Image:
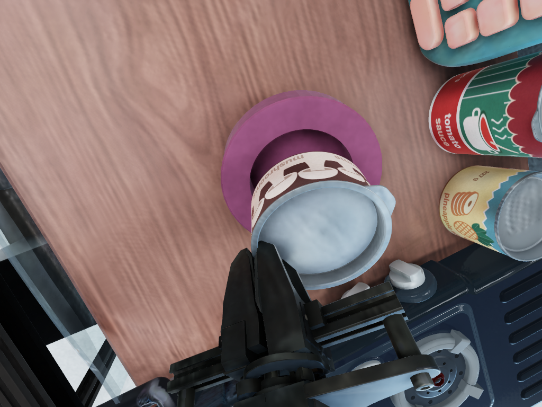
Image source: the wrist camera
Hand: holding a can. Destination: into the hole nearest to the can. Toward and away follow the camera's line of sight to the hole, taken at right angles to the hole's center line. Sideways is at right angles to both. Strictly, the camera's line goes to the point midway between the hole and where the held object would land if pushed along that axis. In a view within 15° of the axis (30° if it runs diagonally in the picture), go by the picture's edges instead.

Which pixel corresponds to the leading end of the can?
(309, 204)
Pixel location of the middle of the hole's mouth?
(302, 181)
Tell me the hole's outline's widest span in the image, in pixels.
106 px
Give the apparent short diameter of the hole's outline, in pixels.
94 px
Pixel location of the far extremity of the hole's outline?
(317, 222)
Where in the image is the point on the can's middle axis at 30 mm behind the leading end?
(321, 240)
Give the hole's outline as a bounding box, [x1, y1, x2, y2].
[249, 129, 354, 225]
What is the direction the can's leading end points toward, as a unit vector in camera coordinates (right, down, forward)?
[-0.08, -0.56, 0.83]
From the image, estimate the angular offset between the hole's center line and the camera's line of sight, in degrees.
27°
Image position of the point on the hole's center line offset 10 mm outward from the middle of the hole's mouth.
(304, 188)
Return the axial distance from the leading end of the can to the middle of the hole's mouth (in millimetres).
27 mm
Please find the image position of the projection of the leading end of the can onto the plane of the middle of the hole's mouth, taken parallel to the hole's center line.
(301, 183)
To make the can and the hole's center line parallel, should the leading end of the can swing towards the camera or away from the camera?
Away
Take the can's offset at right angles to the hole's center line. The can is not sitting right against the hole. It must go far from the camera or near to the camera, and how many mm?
Near to the camera, by 1 mm.
